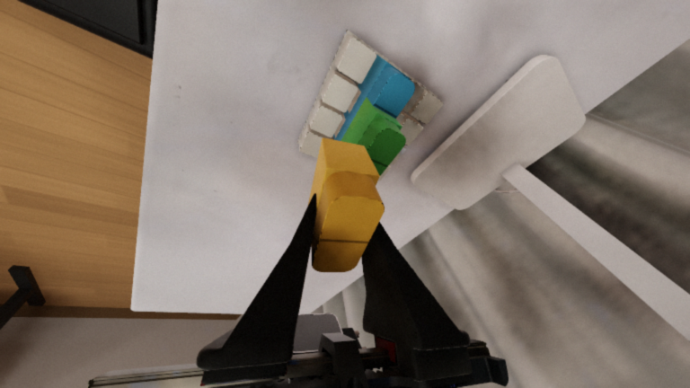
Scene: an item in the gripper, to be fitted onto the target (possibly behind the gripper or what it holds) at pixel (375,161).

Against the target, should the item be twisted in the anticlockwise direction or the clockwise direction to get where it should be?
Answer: clockwise
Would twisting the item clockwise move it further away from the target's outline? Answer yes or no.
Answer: No
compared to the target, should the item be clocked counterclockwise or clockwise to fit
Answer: clockwise
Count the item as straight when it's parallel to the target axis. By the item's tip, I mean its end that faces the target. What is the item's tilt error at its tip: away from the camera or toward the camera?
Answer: The tip is off by 6° away from the camera.
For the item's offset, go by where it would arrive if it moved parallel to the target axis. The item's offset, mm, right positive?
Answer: -37 mm
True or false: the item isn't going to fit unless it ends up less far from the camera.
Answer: False
